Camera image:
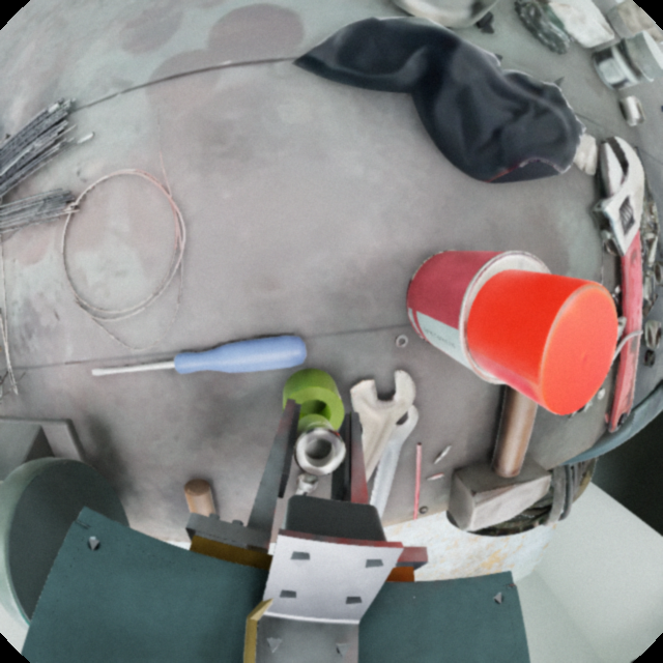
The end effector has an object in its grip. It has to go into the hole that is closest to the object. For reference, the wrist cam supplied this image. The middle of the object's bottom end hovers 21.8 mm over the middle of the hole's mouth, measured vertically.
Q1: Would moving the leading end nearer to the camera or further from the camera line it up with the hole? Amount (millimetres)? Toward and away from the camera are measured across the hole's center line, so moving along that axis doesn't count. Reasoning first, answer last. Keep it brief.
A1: Leading end at [313, 431], hole at [313, 414]
Gap along the axis ≈ 21.8 mm
Pushed straight in, it lands at [310, 413]
Its miss has a component of 2.0 px nearer to the camera
Scale that way ≈ 1.4 px/mm
Offset = 2.0 / 1.4 = 1.4 mm
Final answer: Further, 1.4 mm
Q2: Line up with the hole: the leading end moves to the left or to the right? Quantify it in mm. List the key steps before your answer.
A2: Leading end at [313, 431], hole at [313, 414]
Gap along the axis ≈ 21.8 mm
Pushed straight in, it lands at [310, 413]
Its miss has a component of 2.5 px to the left
Scale that way ≈ 1.62 px/mm
Offset = 2.5 / 1.62 = 1.5 mm
Final answer: Right, 1.5 mm
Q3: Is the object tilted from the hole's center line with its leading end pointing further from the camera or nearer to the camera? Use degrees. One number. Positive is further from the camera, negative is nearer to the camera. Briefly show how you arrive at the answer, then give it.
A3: Leading end at [313, 431]
30 mm back along its center line: [318, 444]
If it were straight, that would be at [318, 465]
The difference has a component of 17.8 px nearer to the camera
At about 1.69 px/mm, that's 17.8 / 1.69 = 10.5 mm
Its back end leans asin(10.5 / 30) = 20° that way, so its leading end points further from the camera
Final answer: 20
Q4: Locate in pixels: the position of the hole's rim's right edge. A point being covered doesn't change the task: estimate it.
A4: [331, 412]
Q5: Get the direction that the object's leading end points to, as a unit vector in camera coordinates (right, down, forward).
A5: [-0.12, 0.12, 0.98]
